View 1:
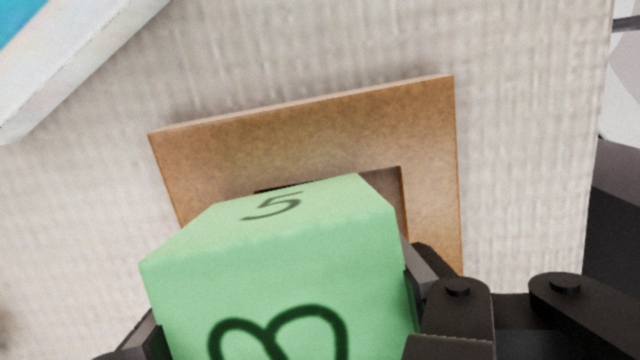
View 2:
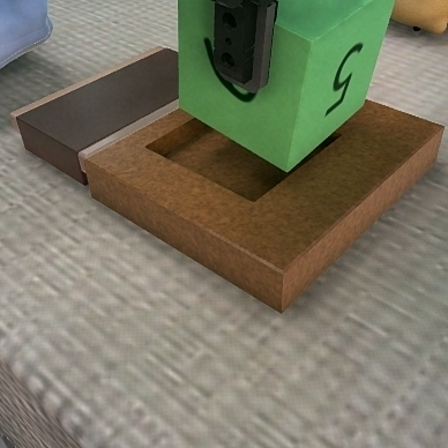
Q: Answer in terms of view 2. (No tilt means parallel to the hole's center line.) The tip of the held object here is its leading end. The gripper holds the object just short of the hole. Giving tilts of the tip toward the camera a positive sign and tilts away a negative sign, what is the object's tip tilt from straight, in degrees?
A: -9°

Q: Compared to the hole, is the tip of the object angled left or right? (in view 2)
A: Left.

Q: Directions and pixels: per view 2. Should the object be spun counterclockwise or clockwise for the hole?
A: Clockwise

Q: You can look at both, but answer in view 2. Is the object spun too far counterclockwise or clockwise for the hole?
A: Counterclockwise

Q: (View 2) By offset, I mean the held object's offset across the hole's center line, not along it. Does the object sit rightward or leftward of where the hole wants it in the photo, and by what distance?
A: Rightward, 13.9 mm

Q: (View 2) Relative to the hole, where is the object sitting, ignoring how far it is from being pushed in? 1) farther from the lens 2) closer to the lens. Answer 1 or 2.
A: 1

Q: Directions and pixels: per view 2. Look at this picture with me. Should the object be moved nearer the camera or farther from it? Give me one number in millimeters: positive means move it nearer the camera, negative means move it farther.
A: +11.2 mm
